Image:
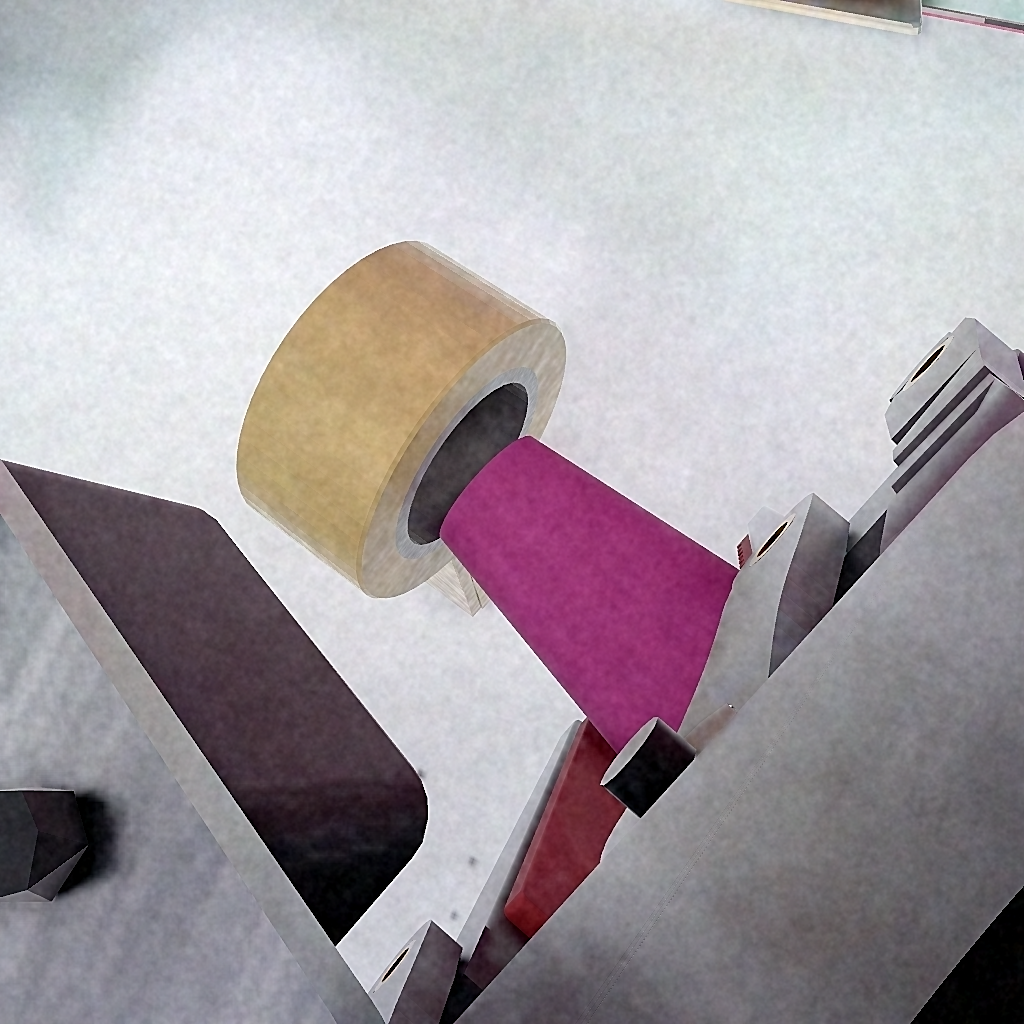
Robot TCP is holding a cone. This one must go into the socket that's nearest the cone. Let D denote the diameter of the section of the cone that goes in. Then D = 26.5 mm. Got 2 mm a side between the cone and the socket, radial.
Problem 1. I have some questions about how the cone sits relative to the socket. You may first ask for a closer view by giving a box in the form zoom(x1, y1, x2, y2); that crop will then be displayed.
zoom(290, 210, 820, 740)
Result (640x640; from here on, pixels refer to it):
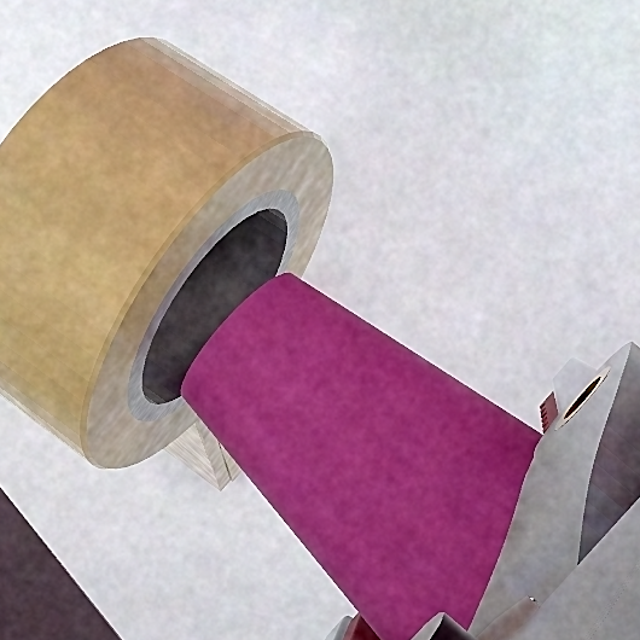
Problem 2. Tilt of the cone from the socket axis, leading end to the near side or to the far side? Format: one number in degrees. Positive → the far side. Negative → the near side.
-4
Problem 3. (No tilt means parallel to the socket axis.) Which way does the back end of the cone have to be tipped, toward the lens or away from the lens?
Toward the lens
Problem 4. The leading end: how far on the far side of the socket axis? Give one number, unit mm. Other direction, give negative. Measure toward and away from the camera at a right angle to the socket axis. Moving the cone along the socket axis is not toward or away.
-2
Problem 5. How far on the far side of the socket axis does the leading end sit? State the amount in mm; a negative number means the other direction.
-2
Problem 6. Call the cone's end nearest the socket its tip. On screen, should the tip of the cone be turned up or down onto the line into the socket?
down
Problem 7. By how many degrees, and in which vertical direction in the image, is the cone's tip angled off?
6° up
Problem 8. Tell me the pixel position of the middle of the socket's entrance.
[217, 308]
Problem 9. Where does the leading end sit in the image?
[237, 336]
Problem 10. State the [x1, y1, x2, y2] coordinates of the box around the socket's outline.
[141, 208, 287, 403]
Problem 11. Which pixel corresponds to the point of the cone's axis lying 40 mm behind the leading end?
[473, 542]
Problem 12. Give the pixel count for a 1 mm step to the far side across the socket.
2.5
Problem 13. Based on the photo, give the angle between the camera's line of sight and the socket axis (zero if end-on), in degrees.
71°
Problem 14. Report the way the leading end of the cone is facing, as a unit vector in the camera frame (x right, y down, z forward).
[-0.74, -0.65, 0.20]
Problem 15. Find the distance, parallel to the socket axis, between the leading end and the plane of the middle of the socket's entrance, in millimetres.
5 mm
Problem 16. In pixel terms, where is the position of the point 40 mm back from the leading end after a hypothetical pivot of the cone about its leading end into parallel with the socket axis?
[494, 513]
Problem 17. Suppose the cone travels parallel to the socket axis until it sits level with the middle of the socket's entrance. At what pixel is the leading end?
[207, 314]
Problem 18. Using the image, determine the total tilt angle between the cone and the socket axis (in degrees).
8°
